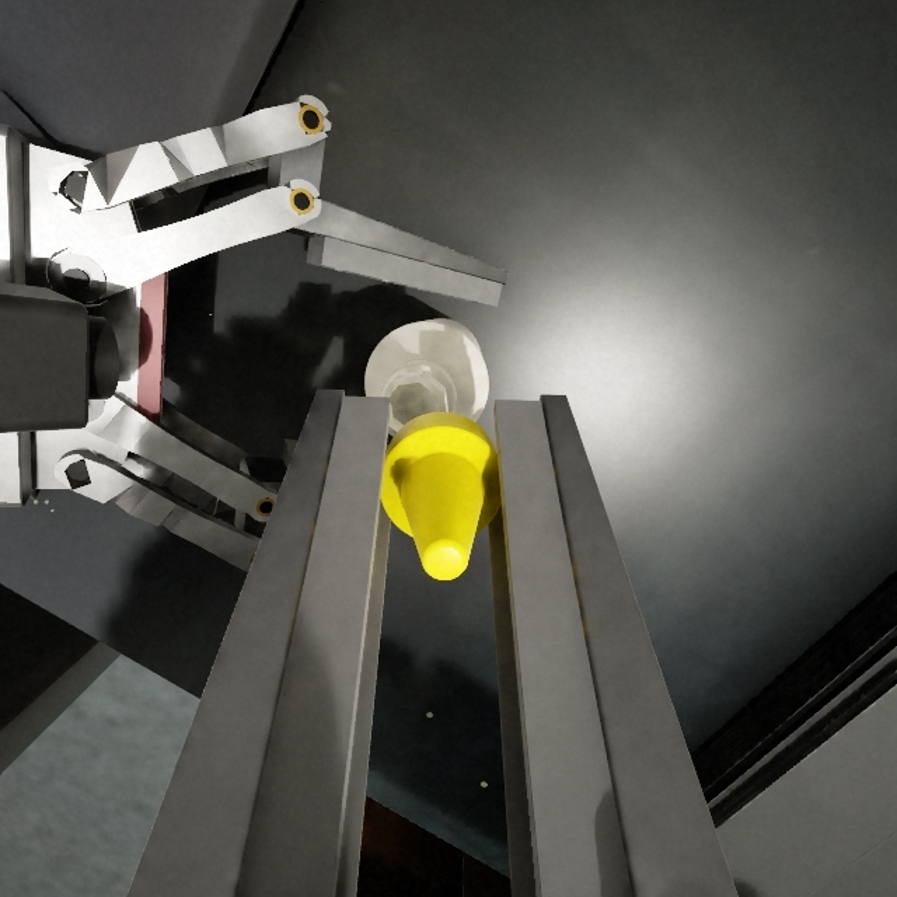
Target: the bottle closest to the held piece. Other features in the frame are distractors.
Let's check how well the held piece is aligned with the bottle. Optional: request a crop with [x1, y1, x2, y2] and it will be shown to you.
[270, 350, 590, 670]
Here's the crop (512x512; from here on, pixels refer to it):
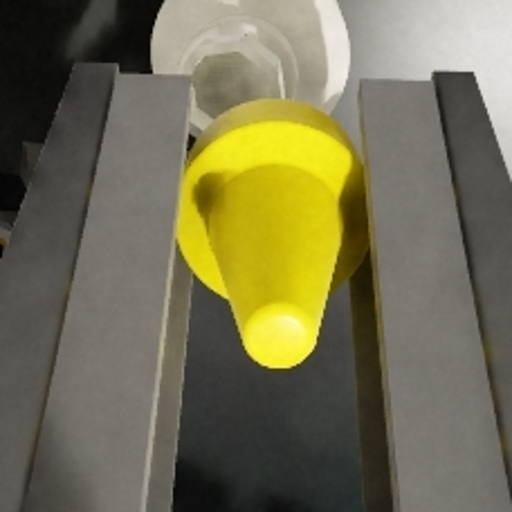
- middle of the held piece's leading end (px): (273, 183)
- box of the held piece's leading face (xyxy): [184, 96, 362, 265]
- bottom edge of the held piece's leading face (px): (274, 265)
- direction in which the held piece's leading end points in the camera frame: [-0.03, -0.29, 0.96]
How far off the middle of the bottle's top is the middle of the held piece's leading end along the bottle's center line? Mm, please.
Unclear from nearly end-on: probably 16 to 28 mm. A look from the side would help.
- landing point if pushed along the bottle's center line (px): (280, 140)
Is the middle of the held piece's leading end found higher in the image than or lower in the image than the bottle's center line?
lower
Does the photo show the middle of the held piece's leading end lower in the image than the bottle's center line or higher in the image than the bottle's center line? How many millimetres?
lower, 6.0 mm
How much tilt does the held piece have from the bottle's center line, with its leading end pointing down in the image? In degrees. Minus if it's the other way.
-0.8
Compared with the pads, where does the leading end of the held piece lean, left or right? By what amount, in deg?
left, 0.5°
